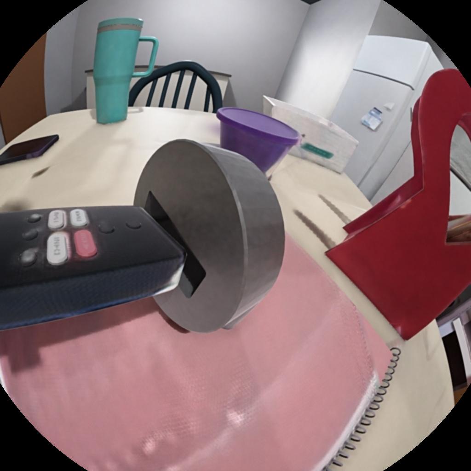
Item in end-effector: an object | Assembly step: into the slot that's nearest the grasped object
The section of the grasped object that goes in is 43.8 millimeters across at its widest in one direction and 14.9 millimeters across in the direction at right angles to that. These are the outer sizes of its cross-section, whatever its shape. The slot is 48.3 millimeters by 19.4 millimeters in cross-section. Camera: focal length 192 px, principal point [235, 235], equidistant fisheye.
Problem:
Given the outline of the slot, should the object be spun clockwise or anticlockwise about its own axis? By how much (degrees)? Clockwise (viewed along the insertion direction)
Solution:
clockwise, 16 degrees
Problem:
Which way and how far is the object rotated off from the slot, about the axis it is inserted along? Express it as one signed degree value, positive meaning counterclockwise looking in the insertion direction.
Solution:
+16°
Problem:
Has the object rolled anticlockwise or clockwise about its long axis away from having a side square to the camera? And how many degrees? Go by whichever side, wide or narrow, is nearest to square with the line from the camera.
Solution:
clockwise, 32 degrees
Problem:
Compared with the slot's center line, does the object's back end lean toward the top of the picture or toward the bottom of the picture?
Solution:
up
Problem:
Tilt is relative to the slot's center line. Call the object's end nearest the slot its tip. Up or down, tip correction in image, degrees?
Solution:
Up 2°
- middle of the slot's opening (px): [165, 240]
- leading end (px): [157, 240]
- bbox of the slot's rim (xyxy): [141, 187, 208, 302]
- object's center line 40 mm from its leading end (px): [54, 253]
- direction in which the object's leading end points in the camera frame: [0.63, -0.09, 0.77]
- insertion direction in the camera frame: [0.63, -0.13, 0.76]
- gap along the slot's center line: 4 mm
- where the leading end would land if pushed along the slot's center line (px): [165, 239]
